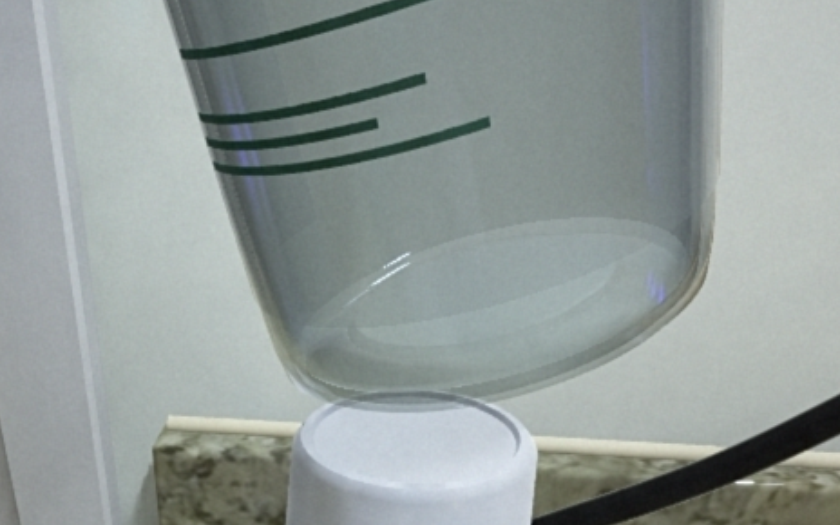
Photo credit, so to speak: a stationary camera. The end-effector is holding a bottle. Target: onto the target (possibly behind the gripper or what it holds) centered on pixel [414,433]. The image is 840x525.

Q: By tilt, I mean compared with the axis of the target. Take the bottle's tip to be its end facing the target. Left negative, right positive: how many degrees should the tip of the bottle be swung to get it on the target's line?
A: -15°
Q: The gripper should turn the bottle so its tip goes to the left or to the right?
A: So the tip goes to the left.
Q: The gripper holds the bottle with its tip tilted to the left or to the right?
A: The tip is tilted to the right.
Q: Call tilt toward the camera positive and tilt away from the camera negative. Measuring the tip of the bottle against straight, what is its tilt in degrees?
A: -3°
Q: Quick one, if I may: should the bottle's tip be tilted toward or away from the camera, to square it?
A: Toward
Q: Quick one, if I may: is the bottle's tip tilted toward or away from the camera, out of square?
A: Away
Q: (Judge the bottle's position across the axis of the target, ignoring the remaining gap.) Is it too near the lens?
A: No
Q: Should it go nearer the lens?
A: Yes
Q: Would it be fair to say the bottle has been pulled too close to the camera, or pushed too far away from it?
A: pushed
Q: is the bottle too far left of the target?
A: no
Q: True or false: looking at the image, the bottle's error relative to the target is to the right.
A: True
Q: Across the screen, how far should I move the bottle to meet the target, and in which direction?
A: 7.5 mm to the left
